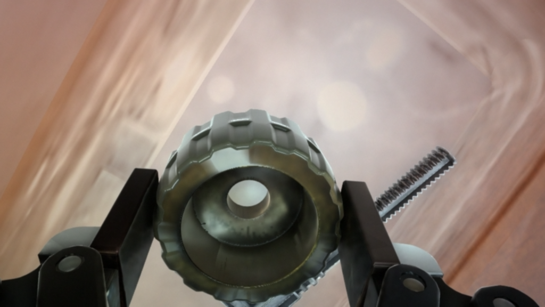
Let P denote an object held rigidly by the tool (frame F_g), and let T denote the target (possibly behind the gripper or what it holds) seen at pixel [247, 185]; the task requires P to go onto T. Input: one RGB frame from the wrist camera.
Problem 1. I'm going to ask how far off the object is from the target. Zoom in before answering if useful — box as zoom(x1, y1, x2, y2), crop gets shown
zoom(160, 87, 380, 307)
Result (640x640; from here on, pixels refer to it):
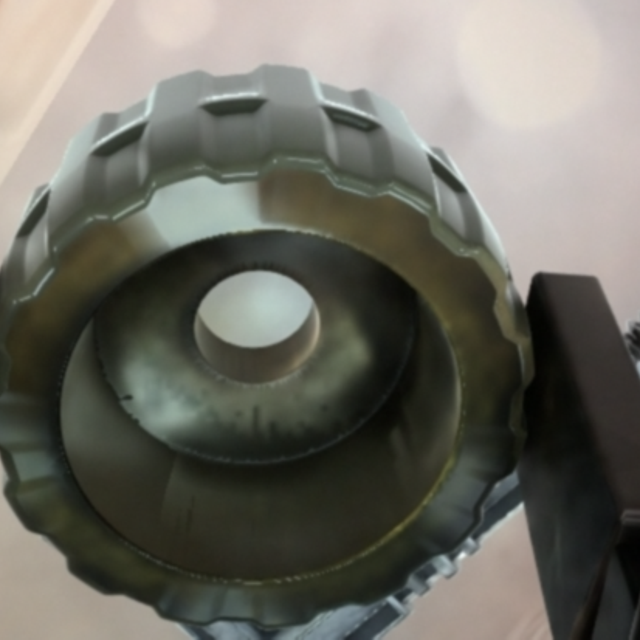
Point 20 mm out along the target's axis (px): [256, 351]
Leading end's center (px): [254, 292]
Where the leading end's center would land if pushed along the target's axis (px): [254, 283]
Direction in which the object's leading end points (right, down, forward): [-0.10, -0.35, 0.93]
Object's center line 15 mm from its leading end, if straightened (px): [255, 340]
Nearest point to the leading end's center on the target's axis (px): [255, 295]
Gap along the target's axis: 3.0 mm
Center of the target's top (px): [255, 287]
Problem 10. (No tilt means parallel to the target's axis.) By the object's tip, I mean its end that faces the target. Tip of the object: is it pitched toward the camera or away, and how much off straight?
Toward, 4°
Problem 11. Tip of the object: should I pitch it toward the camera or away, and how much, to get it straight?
Away, 4°
